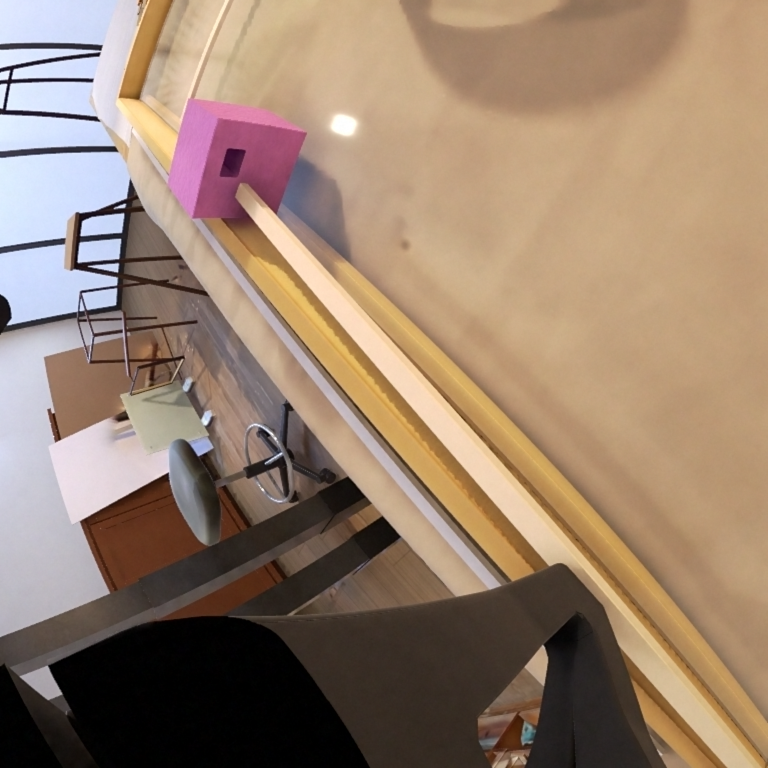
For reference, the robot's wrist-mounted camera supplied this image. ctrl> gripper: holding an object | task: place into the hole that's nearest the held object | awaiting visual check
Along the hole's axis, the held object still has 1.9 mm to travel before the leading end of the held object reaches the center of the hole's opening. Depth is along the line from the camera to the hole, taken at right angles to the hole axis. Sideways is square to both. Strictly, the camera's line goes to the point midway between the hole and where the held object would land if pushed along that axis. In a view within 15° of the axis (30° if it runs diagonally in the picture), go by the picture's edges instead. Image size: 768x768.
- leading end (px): (241, 190)
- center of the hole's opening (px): (232, 163)
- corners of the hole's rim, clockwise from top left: (227, 147), (246, 149), (237, 177), (218, 176)
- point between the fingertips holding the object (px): (574, 588)
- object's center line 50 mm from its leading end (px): (309, 261)
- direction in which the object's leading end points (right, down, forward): [-0.60, -0.70, 0.39]
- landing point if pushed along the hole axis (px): (239, 188)

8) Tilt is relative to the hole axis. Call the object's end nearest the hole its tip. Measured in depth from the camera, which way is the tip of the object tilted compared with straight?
Away from the camera

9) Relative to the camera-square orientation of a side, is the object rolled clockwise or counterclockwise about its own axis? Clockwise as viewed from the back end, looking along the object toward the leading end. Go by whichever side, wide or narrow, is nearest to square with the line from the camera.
counterclockwise

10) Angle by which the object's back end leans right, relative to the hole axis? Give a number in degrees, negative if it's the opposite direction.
-1

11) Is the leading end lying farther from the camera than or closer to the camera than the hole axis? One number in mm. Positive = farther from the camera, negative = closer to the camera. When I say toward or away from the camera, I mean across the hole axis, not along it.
+10.0
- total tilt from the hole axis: 3 deg
